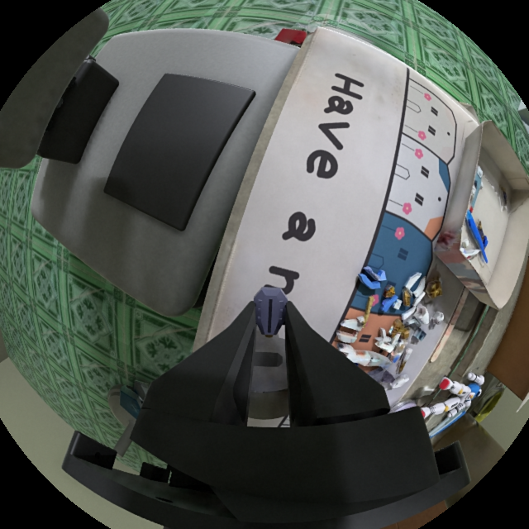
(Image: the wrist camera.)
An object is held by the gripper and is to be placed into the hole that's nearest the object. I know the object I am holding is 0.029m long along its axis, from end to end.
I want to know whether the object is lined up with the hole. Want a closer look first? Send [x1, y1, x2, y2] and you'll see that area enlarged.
[200, 280, 330, 410]
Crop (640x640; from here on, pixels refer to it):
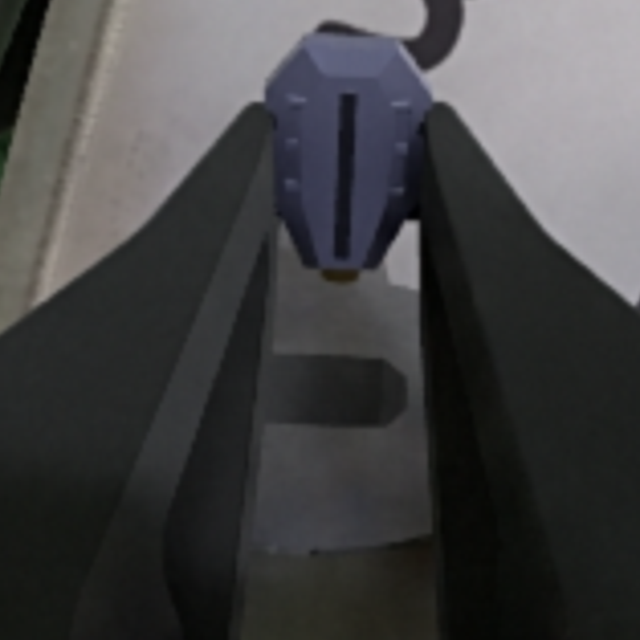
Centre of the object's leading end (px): [340, 272]
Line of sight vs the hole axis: 54°
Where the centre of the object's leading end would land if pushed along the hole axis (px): [333, 401]

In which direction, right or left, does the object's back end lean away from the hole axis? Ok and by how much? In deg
0°
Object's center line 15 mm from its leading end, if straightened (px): [345, 155]
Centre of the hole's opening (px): [318, 388]
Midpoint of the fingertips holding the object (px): [349, 142]

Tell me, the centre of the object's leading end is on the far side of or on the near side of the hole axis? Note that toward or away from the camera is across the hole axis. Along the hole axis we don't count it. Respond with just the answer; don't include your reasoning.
Near side

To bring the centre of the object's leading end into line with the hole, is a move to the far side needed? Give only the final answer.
Yes
